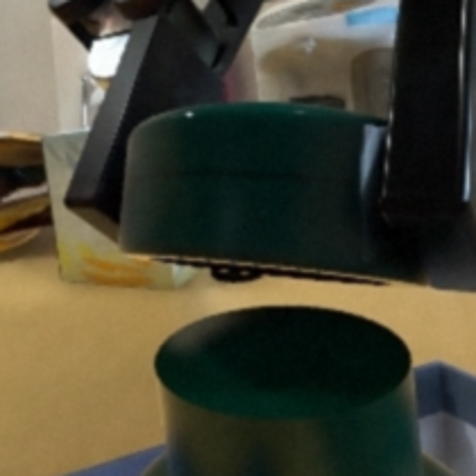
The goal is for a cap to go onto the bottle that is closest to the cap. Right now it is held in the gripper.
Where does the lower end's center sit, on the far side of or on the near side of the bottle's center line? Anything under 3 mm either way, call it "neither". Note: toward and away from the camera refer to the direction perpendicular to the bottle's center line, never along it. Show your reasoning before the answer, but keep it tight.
Lower end at [263, 271], bottle at [275, 350]
Gap along the axis ≈ 8.8 mm
Pushed straight on, it lands at [271, 335]
Its miss has a component of 15.2 px to the far side
Scale that way ≈ 3.32 px/mm
Offset = 15.2 / 3.32 = 4.6 mm
Answer: Far side
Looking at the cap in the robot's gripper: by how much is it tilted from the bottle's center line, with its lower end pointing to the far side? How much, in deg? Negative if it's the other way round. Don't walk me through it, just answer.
-19
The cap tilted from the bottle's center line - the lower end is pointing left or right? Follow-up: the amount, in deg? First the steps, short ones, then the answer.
Lower end at [263, 271]
10 mm back along its center line: [267, 197]
If it were straight, that would be at [254, 198]
The difference has a component of 13.4 px right
At about 7.59 px/mm, that's 13.4 / 7.59 = 1.8 mm
Its upper end leans asin(1.8 / 10) = 10° that way, so its lower end points left
Answer: Left, 10 degrees
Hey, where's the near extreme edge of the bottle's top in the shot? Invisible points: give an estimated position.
[283, 420]
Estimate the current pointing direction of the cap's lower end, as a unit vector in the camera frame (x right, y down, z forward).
[-0.11, 0.97, -0.22]
